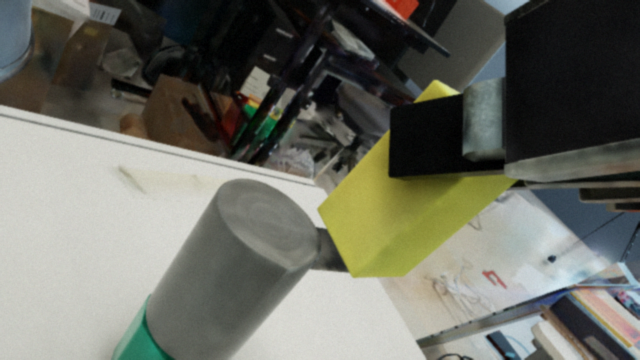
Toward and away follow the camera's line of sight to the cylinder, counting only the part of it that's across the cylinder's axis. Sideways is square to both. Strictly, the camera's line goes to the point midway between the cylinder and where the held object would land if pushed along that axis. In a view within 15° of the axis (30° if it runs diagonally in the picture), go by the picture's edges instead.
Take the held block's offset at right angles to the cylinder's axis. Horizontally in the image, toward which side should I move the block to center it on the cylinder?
The left.

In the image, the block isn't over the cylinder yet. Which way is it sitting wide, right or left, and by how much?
Right, 29.7 mm

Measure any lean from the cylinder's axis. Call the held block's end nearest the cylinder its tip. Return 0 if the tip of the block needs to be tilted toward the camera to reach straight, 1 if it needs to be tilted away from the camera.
0

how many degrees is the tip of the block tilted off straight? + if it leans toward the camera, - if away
-3°

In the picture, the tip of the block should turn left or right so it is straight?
right
